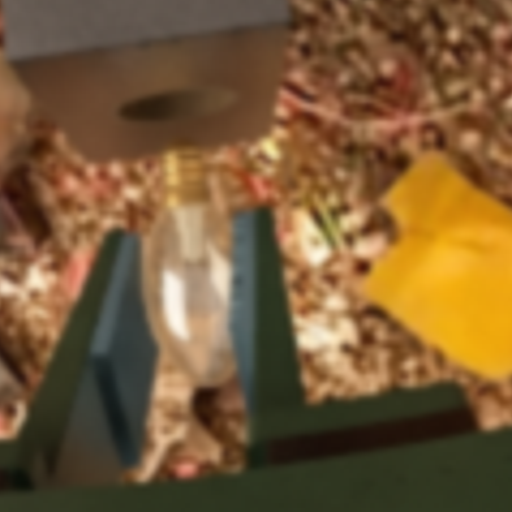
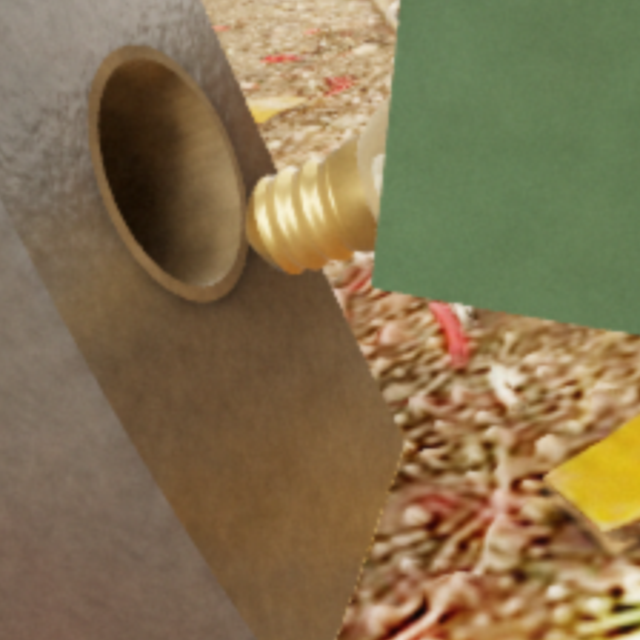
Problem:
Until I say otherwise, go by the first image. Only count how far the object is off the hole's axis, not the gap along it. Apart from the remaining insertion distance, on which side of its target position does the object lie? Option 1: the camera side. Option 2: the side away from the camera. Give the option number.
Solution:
2
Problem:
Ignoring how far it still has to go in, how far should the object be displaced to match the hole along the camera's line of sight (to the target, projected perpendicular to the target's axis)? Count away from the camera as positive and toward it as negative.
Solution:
-8.0 mm
